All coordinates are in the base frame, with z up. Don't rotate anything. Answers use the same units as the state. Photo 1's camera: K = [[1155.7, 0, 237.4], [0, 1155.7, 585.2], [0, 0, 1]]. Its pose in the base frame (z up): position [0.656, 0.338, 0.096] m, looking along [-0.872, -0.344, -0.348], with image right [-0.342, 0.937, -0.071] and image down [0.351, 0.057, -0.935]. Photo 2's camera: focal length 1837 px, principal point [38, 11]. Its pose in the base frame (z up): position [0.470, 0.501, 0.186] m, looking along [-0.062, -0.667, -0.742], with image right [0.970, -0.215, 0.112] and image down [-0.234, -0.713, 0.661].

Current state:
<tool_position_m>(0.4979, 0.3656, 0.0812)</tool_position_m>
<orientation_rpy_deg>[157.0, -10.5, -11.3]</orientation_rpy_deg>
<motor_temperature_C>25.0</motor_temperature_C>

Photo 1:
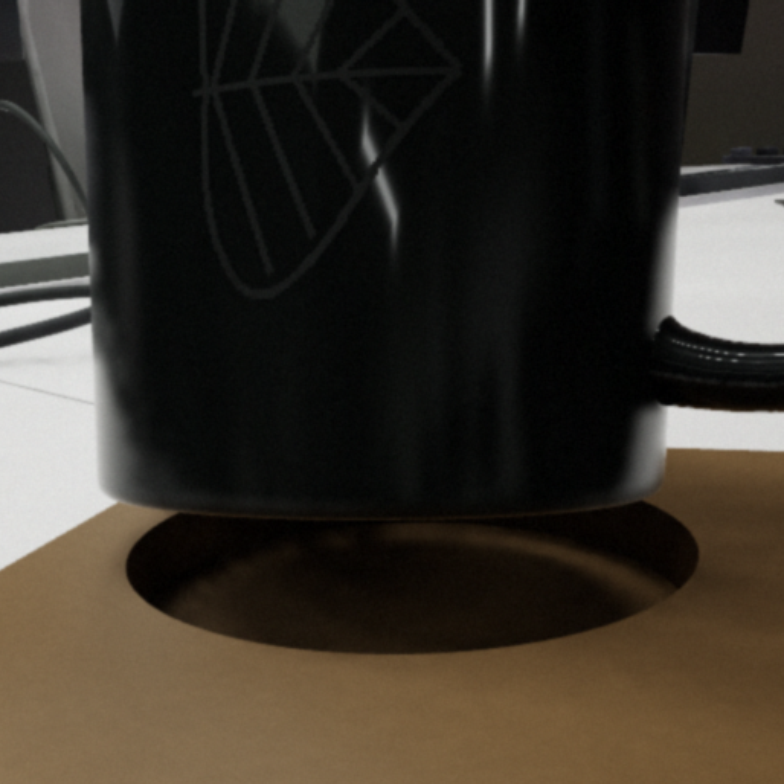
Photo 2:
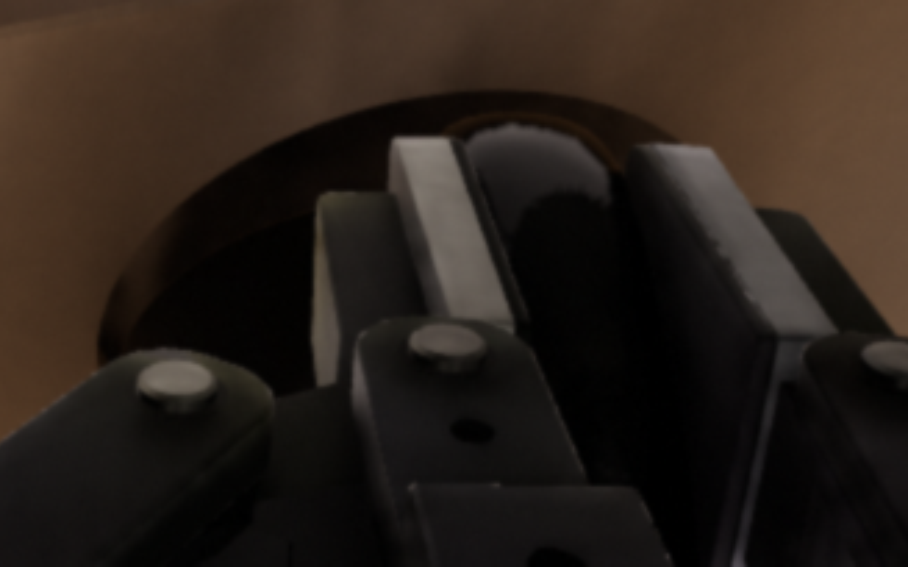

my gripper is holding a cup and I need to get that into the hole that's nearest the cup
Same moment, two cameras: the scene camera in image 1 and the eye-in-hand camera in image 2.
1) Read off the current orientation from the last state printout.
[157.0, -10.5, -11.3]
